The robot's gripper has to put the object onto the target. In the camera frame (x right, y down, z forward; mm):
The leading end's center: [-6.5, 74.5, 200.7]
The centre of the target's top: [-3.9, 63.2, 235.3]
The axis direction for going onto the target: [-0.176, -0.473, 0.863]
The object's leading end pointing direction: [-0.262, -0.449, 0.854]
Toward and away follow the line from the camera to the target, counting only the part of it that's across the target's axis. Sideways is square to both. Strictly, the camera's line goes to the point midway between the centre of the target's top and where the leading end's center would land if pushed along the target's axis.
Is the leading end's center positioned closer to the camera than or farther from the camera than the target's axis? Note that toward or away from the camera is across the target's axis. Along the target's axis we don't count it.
Closer

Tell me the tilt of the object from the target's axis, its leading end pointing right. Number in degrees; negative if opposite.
-5

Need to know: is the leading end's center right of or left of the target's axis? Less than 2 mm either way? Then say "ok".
Left
